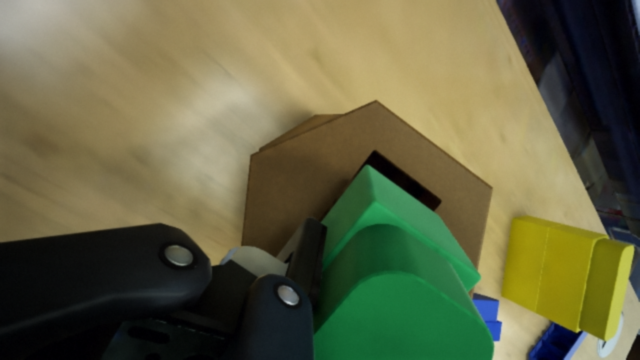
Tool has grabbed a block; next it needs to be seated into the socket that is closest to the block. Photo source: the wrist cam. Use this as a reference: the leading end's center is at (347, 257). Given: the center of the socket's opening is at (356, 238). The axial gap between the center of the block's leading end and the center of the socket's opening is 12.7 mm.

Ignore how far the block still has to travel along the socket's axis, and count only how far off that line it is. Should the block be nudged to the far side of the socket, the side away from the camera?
No
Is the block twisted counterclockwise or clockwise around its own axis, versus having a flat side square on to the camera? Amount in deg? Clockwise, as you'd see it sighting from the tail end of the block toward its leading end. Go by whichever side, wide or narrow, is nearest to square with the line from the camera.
35.0° clockwise
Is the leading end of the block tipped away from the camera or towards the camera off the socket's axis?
towards
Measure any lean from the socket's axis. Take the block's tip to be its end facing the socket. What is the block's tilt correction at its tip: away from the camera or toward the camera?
The tip needs 9.6° away from the camera.
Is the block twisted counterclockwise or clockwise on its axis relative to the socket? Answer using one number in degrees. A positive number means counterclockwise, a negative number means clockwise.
1.1
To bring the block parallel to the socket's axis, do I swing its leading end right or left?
right
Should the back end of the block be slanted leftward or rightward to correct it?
It should be slanted leftward.
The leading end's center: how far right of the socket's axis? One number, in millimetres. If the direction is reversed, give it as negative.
-2.2
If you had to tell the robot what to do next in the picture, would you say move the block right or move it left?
I'd say move it right.
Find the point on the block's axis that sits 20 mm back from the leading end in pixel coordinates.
(347, 289)
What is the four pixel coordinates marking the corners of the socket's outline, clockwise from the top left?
(374, 148), (442, 200), (339, 322), (277, 272)
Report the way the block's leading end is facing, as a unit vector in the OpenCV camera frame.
[0.10, -0.26, 0.96]
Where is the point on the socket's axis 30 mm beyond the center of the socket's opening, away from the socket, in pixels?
(353, 264)
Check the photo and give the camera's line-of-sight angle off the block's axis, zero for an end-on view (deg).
28.4
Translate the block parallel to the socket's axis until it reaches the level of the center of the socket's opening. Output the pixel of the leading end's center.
(349, 247)
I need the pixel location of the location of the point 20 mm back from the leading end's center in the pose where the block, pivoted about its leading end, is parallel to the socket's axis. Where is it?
(344, 279)
